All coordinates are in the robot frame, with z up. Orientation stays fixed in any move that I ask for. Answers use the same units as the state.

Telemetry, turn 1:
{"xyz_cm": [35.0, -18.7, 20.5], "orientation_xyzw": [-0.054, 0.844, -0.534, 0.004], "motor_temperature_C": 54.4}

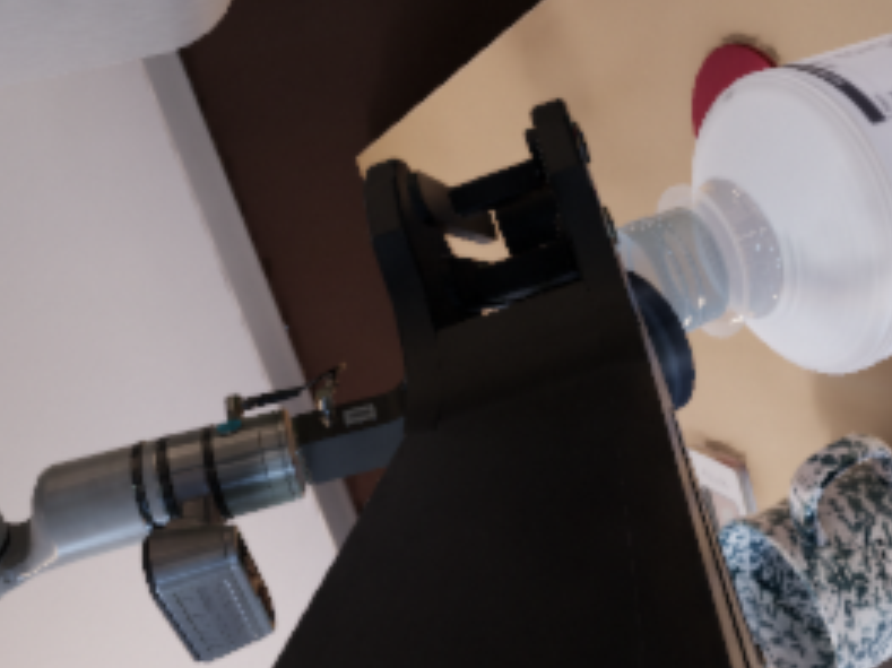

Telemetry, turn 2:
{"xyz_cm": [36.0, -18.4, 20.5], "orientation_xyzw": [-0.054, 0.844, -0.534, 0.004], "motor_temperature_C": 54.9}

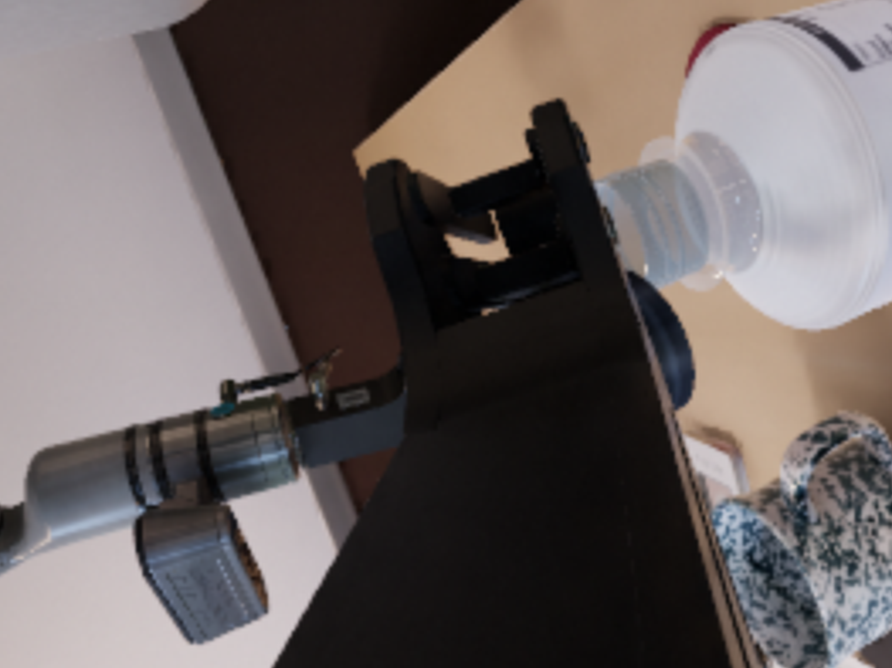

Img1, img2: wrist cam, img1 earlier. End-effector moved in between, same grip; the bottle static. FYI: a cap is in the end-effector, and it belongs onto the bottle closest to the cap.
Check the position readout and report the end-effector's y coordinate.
-18.4

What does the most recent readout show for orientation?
[-0.054, 0.844, -0.534, 0.004]
